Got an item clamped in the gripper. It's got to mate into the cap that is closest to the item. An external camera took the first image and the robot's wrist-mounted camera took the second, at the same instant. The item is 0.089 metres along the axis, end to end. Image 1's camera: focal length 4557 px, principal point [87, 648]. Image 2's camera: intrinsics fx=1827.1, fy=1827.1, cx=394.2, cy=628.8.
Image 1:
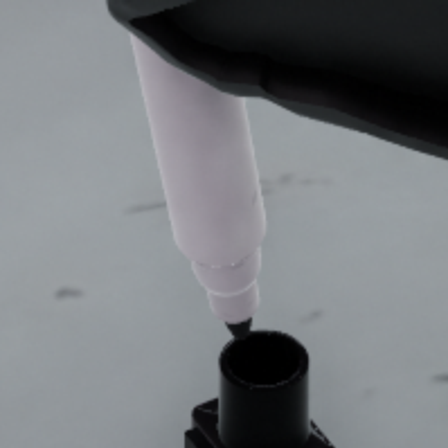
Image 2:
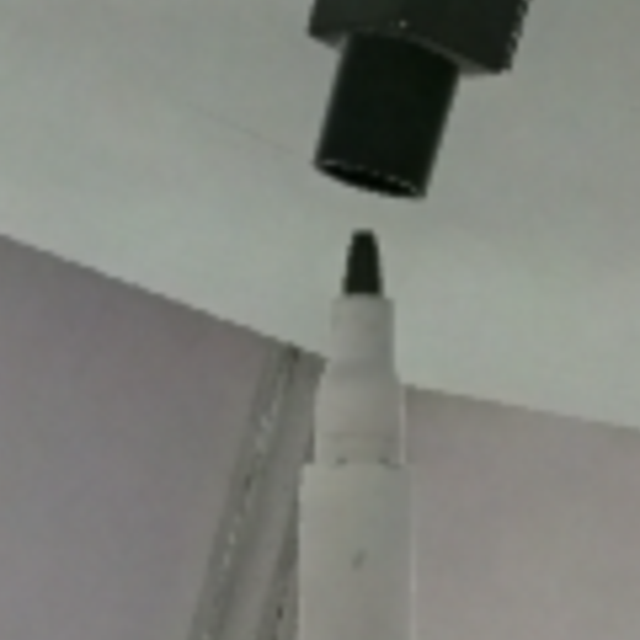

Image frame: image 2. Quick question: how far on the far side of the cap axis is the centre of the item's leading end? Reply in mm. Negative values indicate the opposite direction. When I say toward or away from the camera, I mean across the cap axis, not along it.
2.3

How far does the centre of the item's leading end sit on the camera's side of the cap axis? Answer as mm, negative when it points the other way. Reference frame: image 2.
-2.3

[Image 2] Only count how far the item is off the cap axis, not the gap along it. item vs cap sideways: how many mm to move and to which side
0.6 mm, left

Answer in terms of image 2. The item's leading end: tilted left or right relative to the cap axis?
left

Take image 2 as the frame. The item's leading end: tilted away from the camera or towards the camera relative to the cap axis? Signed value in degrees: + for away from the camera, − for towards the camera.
0
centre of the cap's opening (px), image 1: [264, 359]
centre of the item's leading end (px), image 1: [241, 332]
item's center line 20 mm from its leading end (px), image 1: [218, 218]
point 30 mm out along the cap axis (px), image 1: [263, 134]
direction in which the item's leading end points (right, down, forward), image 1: [0.14, 0.50, 0.86]
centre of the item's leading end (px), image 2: [363, 231]
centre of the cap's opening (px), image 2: [368, 181]
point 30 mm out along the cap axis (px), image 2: [267, 559]
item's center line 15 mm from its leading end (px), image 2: [360, 424]
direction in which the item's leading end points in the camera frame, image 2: [0.02, -1.00, -0.06]
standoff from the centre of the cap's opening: 3.4 mm
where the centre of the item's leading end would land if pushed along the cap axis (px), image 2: [375, 188]
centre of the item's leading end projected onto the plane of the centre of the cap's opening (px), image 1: [241, 357]

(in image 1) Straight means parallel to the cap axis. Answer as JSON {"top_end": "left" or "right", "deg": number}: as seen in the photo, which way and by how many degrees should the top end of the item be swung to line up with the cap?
{"top_end": "right", "deg": 6}

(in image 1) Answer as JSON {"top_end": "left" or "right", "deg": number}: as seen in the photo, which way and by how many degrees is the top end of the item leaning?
{"top_end": "left", "deg": 6}
